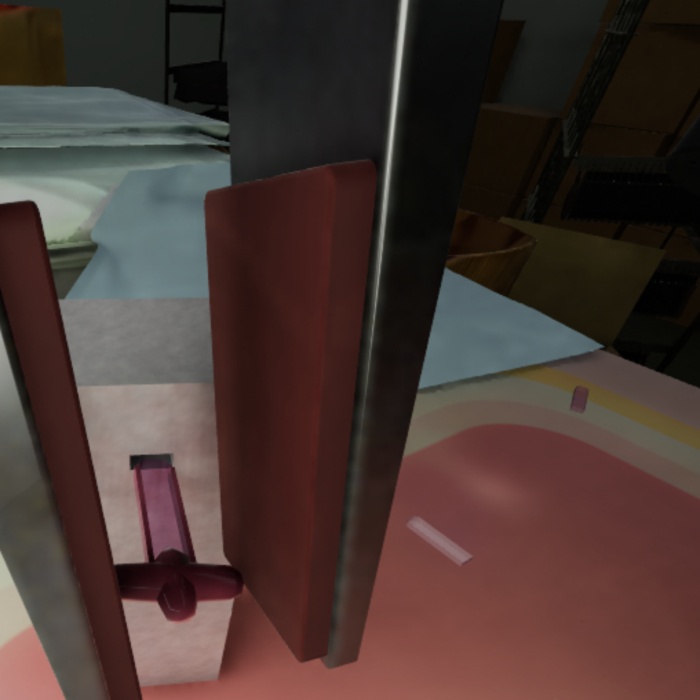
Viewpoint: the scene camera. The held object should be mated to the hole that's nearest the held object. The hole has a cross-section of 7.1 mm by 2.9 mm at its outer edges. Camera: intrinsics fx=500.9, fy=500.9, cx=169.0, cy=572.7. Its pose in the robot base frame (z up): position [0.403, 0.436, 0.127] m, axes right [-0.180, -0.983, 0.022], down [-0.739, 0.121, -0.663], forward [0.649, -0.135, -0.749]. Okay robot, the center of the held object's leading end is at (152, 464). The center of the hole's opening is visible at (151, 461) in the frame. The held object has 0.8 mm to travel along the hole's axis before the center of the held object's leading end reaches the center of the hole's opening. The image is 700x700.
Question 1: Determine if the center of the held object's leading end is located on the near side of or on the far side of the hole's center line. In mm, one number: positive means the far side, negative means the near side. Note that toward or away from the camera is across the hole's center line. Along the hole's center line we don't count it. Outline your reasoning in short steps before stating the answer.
Leading end at (152, 464), hole at (151, 461)
Gap along the axis ≈ 0.8 mm
Pushed straight in, it lands at (152, 461)
Its miss has a component of 0.4 px to the near side
Scale that way ≈ 5.06 px/mm
Offset = 0.4 / 5.06 = 0.1 mm
Final answer: -0.1

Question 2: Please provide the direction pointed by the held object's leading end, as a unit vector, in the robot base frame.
[1.00, -0.05, -0.01]

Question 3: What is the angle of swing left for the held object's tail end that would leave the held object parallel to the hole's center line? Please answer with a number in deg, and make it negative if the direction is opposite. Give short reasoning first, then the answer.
Leading end at (152, 464)
30 mm back along its center line: (179, 610)
If it were straight, that would be at (175, 611)
The difference has a component of 3.9 px right
At about 8.13 px/mm, that's 3.9 / 8.13 = 0.5 mm
Its tail end leans asin(0.5 / 30) = 1° that way, so its leading end points left
Final answer: +1

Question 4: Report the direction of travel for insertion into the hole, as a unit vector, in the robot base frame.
[1.00, -0.06, 0.00]

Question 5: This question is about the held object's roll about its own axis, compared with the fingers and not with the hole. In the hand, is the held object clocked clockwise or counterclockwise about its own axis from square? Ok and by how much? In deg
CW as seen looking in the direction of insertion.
clockwise, 12°

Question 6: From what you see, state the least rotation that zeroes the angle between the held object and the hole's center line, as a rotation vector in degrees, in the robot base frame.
[0, 0, -1]

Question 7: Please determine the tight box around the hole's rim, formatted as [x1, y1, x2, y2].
[129, 453, 173, 470]

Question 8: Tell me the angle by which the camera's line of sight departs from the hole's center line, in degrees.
36°

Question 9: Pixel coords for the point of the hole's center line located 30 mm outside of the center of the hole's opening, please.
(174, 606)

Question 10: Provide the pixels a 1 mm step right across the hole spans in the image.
6.1

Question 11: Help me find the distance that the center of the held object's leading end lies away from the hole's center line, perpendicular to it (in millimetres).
0.1 mm
